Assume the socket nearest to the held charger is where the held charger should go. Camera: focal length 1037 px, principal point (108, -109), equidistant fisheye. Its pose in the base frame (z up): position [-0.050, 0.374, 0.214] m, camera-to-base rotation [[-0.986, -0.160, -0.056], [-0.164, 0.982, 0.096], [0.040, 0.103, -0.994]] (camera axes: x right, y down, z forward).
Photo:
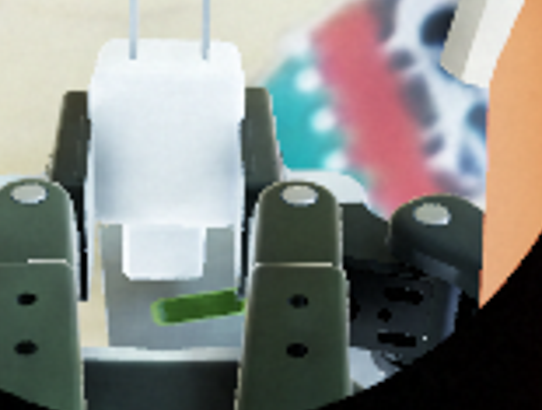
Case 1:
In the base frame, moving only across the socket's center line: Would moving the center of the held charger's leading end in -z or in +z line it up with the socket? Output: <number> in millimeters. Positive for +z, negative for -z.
7.0
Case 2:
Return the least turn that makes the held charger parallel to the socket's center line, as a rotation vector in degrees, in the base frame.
[1, 0, 8]
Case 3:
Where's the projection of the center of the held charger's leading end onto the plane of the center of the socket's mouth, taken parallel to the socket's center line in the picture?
(165, 293)
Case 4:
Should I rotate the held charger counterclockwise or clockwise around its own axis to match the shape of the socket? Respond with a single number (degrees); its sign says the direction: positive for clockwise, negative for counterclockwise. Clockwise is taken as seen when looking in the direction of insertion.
-7
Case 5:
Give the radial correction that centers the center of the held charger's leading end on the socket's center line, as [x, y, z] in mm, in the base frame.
[-5.8, -1.7, 7.0]
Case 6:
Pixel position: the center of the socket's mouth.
(201, 306)
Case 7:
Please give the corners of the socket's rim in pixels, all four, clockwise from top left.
(156, 301), (240, 288), (248, 311), (160, 324)
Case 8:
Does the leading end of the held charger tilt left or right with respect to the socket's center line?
left
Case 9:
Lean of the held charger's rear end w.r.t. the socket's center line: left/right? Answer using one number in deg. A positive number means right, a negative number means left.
8
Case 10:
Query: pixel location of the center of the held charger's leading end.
(162, 272)
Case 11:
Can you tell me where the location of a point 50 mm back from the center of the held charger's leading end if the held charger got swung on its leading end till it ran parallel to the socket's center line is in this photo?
(131, 18)
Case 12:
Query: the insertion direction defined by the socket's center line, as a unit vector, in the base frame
[-0.29, 0.96, 0.00]
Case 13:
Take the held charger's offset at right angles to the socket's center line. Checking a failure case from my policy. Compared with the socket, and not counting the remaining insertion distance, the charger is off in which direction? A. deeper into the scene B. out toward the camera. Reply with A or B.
A
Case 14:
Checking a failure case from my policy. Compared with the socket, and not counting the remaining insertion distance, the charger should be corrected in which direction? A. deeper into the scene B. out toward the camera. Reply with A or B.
B
